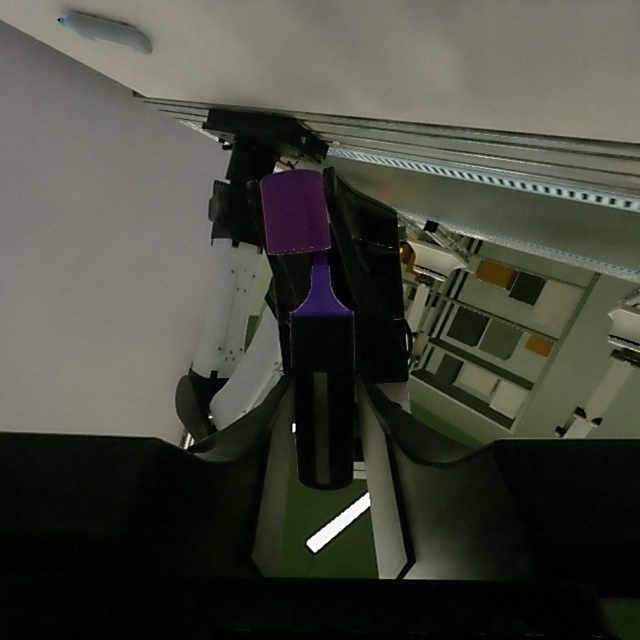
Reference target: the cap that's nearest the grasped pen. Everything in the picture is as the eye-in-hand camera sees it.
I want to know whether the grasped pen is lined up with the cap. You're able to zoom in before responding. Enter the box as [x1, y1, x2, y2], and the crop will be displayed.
[220, 180, 410, 370]
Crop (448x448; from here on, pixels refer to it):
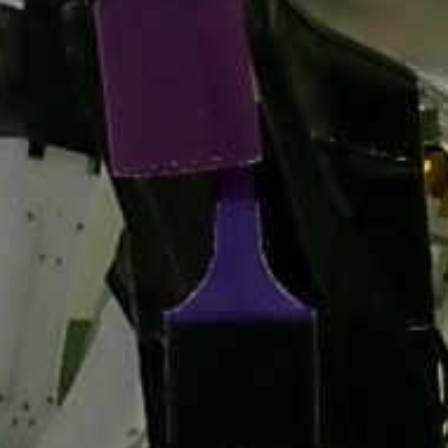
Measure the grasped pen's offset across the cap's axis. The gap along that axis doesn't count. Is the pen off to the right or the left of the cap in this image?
The right
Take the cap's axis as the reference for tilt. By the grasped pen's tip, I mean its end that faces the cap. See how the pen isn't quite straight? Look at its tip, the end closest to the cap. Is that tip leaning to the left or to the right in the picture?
Right
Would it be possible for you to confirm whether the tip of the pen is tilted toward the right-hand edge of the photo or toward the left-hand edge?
It is tilted toward the right-hand edge.
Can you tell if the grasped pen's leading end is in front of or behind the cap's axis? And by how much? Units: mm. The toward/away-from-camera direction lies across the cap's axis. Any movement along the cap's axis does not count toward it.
Can't tell exactly from this view: somewhere between 3.0 mm in front and 14.0 mm behind. A closer look or another angle would help.
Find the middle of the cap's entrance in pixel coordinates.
(187, 167)
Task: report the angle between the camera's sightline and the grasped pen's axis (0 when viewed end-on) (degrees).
81
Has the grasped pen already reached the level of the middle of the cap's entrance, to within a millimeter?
yes
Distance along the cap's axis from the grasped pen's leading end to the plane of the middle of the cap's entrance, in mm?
0.7 mm
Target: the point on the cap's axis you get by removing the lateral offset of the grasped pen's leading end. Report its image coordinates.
(188, 170)
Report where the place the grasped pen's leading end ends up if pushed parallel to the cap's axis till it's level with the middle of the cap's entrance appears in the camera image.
(236, 162)
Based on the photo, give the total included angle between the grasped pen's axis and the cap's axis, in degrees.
6
